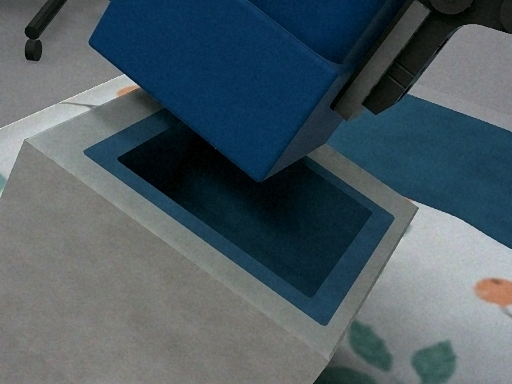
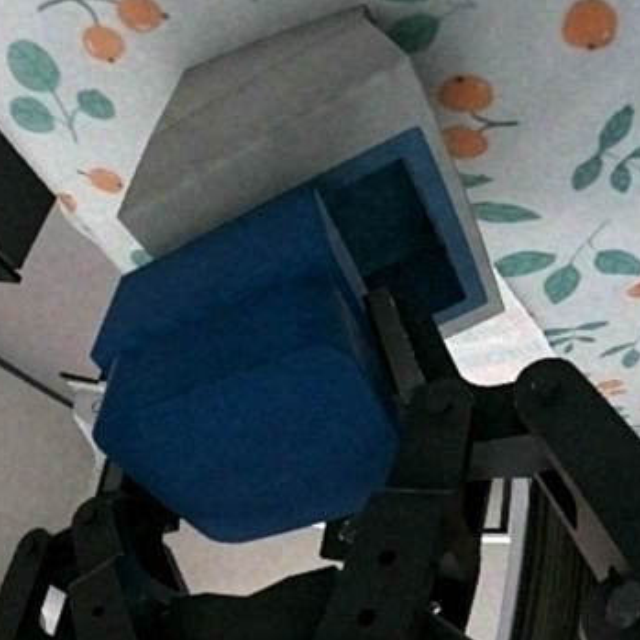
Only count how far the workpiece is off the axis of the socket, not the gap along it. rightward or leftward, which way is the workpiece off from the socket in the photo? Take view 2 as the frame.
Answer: leftward

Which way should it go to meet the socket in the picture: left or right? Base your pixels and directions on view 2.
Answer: Right

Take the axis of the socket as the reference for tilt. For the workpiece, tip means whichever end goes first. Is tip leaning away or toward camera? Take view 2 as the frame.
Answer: away

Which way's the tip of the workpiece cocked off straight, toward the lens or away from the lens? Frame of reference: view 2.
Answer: Away

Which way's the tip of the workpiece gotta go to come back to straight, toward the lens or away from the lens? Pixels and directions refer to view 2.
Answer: Toward

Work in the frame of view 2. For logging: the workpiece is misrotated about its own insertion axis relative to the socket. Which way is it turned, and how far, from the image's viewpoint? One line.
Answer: clockwise 3 degrees

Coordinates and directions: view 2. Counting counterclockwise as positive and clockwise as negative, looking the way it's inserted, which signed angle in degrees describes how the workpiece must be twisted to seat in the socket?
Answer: 3°

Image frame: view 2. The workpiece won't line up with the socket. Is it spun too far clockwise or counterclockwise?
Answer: It's spun 3° too far clockwise.
